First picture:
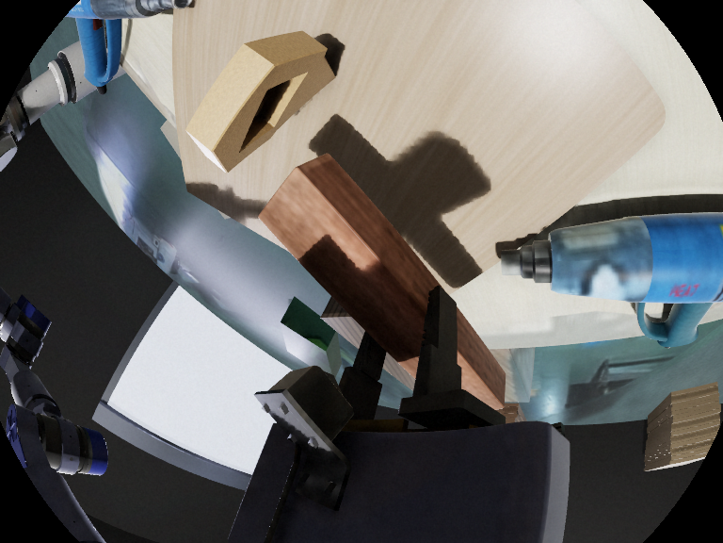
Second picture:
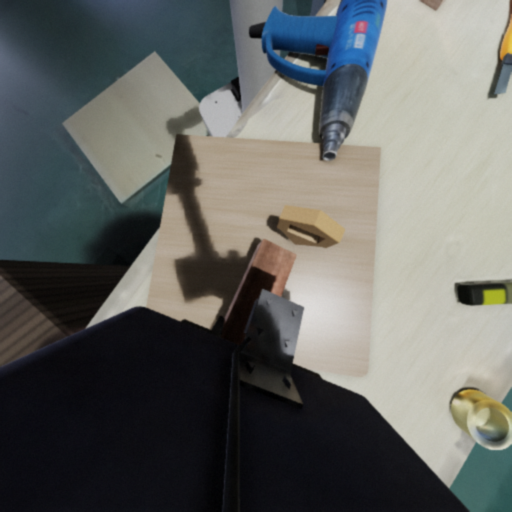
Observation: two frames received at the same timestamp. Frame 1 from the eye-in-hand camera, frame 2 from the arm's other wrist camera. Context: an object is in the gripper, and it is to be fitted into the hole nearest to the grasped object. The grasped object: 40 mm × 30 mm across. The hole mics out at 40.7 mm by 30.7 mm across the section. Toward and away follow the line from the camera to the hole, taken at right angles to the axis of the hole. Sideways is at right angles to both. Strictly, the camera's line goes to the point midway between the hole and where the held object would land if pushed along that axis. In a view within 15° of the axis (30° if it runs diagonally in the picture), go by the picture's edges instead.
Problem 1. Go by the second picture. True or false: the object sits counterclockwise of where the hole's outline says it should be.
False.
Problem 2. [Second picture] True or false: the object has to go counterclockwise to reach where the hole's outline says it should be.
True.
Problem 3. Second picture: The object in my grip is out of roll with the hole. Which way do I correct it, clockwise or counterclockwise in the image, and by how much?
Counterclockwise, by 12°.
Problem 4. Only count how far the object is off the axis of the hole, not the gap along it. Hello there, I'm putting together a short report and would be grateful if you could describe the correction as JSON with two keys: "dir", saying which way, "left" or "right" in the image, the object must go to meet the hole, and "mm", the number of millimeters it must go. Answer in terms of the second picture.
{"dir": "right", "mm": 23.0}
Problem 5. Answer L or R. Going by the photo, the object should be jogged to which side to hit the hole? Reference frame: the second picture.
R
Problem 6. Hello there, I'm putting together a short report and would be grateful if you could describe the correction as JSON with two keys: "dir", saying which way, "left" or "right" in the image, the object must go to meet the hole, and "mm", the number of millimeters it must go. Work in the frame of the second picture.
{"dir": "right", "mm": 23.0}
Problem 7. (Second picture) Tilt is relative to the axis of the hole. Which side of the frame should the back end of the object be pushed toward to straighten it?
Left
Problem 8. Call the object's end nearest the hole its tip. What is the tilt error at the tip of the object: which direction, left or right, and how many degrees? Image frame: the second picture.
Left, 2°
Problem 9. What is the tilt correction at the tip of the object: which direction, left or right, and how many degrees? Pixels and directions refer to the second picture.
Right, 2°
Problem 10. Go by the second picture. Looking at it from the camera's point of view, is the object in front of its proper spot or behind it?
front
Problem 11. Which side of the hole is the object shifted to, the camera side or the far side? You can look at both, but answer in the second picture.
The camera side, 7.5 mm.
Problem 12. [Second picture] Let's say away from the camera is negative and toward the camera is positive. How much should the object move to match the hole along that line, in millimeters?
-7.5 mm
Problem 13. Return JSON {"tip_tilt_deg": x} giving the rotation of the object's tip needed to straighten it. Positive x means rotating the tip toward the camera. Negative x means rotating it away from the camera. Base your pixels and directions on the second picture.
{"tip_tilt_deg": 10}
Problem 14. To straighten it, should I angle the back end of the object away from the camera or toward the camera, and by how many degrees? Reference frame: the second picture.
Away from the camera, 10 degrees
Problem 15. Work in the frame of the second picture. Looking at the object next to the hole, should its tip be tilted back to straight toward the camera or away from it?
Its tip should be tilted back toward the camera.
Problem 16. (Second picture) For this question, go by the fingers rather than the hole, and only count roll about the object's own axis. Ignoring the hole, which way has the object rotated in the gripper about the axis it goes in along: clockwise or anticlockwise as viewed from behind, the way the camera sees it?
clockwise
